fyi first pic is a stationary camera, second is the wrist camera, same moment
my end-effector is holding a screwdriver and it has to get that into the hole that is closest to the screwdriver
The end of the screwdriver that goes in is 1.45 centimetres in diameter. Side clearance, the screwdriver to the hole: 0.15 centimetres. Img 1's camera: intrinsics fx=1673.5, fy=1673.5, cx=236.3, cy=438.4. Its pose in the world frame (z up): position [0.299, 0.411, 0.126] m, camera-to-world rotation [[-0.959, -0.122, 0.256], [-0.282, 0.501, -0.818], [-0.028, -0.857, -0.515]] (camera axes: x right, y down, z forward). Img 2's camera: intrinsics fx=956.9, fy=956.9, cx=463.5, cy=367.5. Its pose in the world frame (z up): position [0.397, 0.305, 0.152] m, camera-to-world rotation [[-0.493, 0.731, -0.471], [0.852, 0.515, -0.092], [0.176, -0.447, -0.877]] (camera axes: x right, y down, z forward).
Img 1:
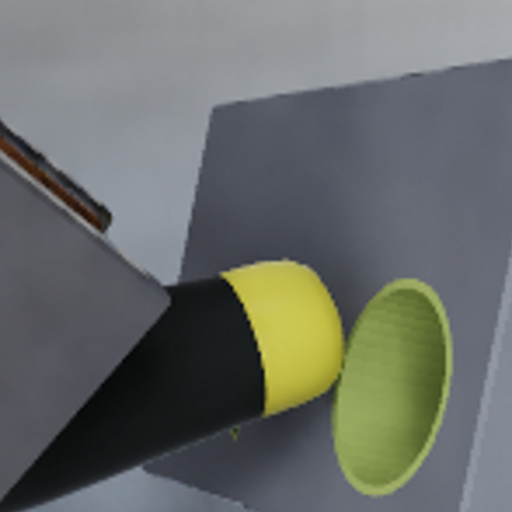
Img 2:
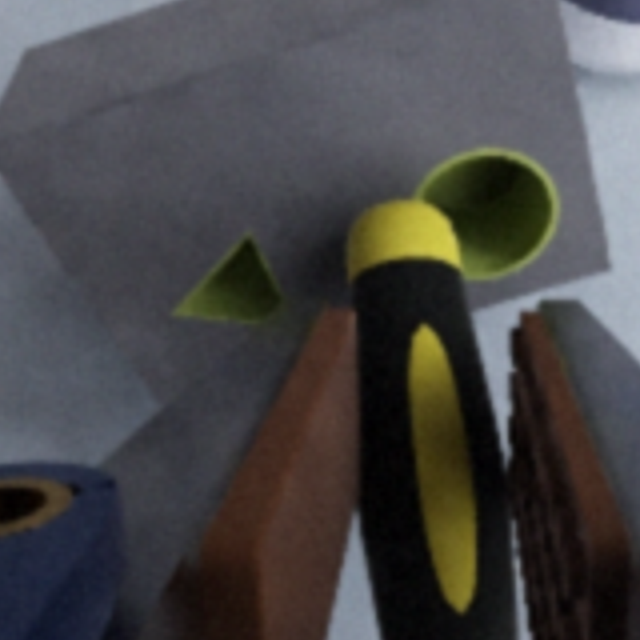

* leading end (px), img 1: [328, 319]
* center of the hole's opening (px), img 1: [388, 386]
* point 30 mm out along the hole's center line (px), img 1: [68, 321]
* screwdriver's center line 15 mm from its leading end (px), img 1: [177, 364]
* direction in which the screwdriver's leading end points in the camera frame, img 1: [0.92, -0.29, 0.27]
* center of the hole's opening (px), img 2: [484, 217]
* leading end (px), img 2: [397, 215]
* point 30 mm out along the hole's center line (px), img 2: [530, 373]
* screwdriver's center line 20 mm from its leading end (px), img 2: [416, 367]
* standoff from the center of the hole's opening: 2 mm
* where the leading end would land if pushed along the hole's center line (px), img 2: [396, 208]
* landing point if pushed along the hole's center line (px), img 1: [344, 322]
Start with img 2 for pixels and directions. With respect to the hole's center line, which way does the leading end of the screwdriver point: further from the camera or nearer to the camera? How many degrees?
28 degrees nearer
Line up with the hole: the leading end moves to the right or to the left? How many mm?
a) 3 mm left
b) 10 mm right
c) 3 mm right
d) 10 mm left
b
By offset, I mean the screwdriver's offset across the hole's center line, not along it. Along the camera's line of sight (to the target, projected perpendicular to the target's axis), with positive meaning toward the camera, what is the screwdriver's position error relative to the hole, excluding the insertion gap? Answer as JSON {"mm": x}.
{"mm": 4}
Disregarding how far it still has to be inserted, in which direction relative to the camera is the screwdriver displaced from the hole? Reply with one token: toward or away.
toward
